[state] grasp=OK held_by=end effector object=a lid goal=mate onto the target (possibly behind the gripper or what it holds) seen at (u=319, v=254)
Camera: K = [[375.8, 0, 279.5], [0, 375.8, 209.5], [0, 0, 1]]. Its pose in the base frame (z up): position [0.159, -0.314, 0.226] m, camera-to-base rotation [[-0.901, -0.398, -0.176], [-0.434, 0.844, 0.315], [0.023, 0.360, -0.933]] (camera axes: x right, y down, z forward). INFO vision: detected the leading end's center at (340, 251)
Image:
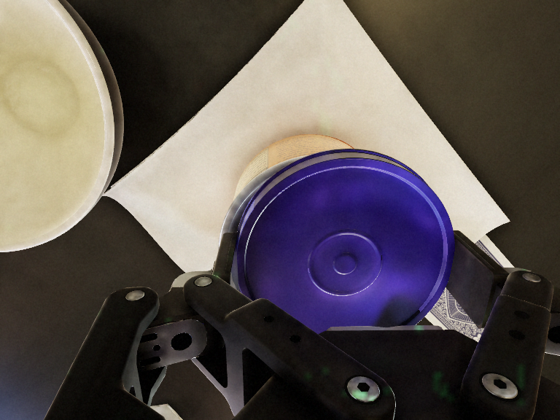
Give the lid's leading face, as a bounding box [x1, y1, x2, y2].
[235, 148, 443, 336]
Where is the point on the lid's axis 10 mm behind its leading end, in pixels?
(344, 263)
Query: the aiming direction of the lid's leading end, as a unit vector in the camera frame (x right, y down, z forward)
[-0.03, -0.36, 0.93]
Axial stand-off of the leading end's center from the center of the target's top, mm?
3.4 mm
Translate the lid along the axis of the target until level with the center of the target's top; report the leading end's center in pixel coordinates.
(338, 247)
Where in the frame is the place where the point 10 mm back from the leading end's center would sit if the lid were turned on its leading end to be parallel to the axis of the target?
(344, 263)
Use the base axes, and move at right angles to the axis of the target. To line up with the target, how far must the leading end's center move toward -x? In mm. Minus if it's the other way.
-6.0
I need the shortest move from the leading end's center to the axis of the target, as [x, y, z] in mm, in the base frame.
[6.0, 6.4, 0.0]
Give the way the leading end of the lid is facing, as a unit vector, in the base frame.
[0.01, 0.00, -1.00]
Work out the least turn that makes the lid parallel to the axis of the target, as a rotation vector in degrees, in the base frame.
[0, 0, 0]
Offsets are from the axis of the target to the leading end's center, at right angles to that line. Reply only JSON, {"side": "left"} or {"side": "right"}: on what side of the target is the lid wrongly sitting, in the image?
{"side": "right"}
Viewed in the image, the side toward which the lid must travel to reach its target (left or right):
Left
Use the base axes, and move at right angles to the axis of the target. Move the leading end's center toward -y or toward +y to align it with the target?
+y
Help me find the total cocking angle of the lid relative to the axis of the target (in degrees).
0.5
